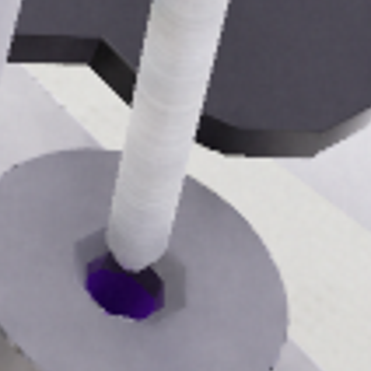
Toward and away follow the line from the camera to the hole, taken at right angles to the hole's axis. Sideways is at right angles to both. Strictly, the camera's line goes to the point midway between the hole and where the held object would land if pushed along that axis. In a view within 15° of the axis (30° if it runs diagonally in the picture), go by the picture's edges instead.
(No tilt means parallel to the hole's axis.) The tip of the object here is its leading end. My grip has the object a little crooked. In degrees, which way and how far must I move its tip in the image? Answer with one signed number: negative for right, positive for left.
6°
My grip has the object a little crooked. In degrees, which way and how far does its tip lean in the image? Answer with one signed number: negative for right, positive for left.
-6°
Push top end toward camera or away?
away
